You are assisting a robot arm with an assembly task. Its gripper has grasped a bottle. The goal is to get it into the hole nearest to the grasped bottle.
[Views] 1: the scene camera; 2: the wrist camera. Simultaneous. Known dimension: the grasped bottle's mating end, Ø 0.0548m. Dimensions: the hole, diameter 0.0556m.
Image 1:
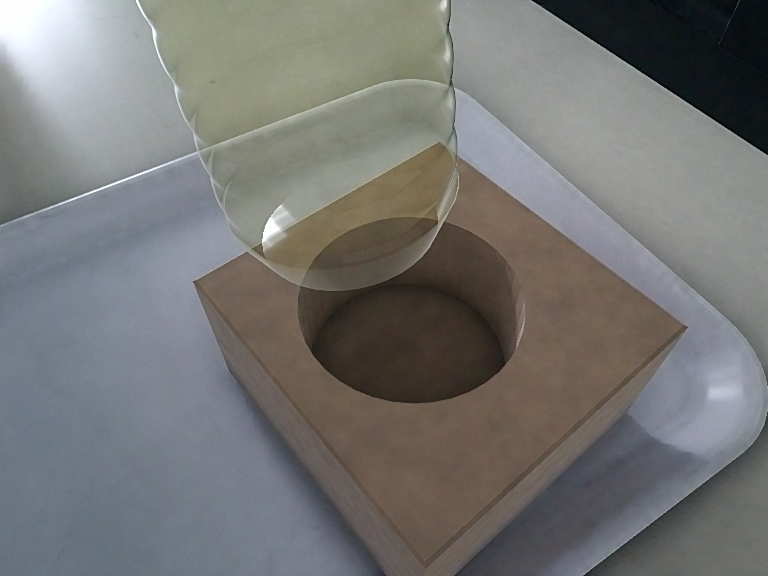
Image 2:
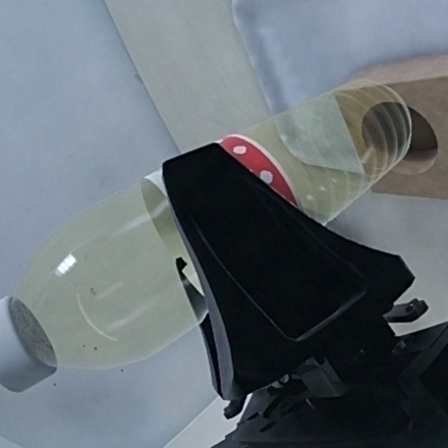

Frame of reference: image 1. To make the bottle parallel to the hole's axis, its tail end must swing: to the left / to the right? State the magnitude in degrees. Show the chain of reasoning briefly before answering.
Leading end at (349, 226)
30 mm back along its center line: (326, 119)
If it were straight, that would be at (343, 128)
The difference has a component of 17.7 px to the left
At about 4.74 px/mm, that's 17.7 / 4.74 = 3.7 mm
Its tail end leans asin(3.7 / 30) = 7° that way, so its leading end points to the right
=> right, 7 degrees

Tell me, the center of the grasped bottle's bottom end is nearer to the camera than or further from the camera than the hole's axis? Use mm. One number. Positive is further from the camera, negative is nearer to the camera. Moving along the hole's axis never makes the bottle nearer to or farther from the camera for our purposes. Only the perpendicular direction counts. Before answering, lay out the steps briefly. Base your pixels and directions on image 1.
Image 1: leading end at (349, 226), hole at (411, 299)
Image 2: leading end at (379, 118), hole at (398, 140)
Let g be the gap along the axis, d the offset away from image 1's camera, and s the offset to the right in image 1
s ≈ -15.1 mm
In image 1 it looks 17.3 mm out along the axis: 0.58 g + 0.81 d + 0.07 s = 17.3
In image 2 it looks -3.3 mm out along the axis: 0.66 g - 0.74 d - 0.11 s = -3.3
Solving: g = 9.9 mm, d = 15.6 mm
=> 15.6

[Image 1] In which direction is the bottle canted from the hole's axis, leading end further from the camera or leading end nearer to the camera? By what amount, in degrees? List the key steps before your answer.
If it were straight, the bottle would be seen about 43° from end-on
It's seen about 50° from end-on
Its tail end leans 50 - 43 = 7° further from the camera, so its leading end points nearer to the camera
=> nearer, 7 degrees

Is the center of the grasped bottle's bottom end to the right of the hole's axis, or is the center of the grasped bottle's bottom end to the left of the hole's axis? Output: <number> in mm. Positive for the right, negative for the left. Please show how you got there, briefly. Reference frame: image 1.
Leading end at (349, 226), hole at (411, 299)
Gap along the axis ≈ 9.9 mm
Pushed straight in, it lands at (351, 251)
Its miss has a component of 59.7 px to the left
Scale that way ≈ 3.95 px/mm
Offset = 59.7 / 3.95 = 15.1 mm
=> -15.1
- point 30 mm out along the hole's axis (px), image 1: (416, 215)
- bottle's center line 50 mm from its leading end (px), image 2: (328, 150)
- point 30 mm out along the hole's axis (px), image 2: (377, 166)
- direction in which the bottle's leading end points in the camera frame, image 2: [0.72, -0.43, 0.55]
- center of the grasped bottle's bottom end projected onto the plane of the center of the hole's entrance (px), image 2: (385, 111)
